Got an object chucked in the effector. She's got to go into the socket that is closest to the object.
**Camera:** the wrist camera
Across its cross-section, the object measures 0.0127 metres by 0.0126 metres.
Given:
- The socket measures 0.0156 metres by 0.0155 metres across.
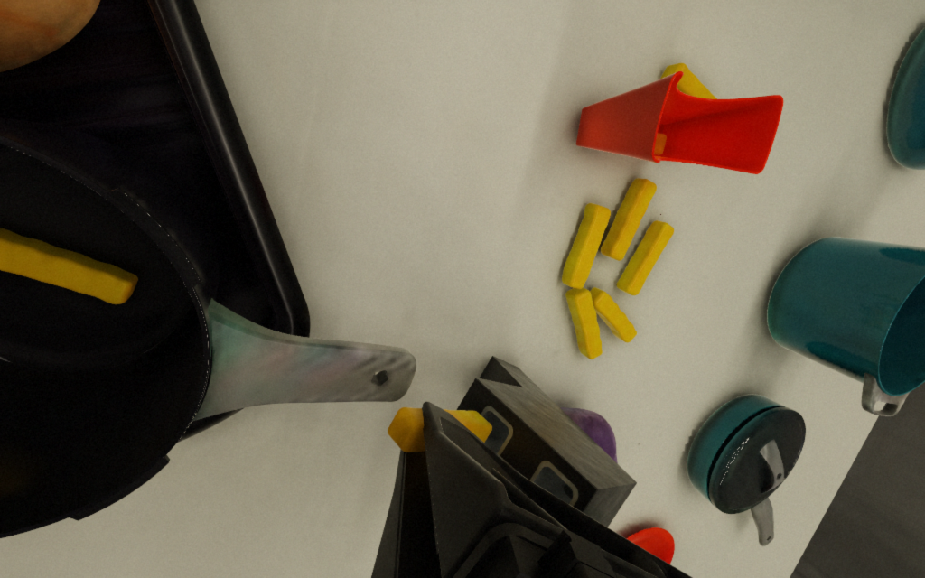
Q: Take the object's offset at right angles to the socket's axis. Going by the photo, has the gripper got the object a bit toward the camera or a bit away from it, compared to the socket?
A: A bit away from the camera, 4.0 mm.
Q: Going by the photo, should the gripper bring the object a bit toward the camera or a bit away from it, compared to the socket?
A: A bit toward the camera, 4.0 mm.
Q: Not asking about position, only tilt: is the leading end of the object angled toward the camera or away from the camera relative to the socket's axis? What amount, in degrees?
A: away, 4.0 degrees
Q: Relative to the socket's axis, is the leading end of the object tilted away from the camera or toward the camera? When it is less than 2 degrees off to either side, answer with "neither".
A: away
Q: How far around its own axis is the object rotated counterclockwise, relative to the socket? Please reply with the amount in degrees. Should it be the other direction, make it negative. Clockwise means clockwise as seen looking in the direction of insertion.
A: 1.2
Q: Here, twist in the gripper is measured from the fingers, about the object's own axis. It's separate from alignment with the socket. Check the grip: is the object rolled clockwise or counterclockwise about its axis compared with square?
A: counterclockwise
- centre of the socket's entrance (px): [490, 433]
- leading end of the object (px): [480, 429]
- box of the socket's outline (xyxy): [471, 408, 511, 460]
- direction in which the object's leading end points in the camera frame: [0.57, 0.25, 0.78]
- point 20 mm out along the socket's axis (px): [462, 432]
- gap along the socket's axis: 2.1 mm
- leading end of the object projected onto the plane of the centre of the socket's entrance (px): [483, 429]
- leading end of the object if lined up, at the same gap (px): [487, 433]
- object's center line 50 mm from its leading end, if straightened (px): [399, 423]
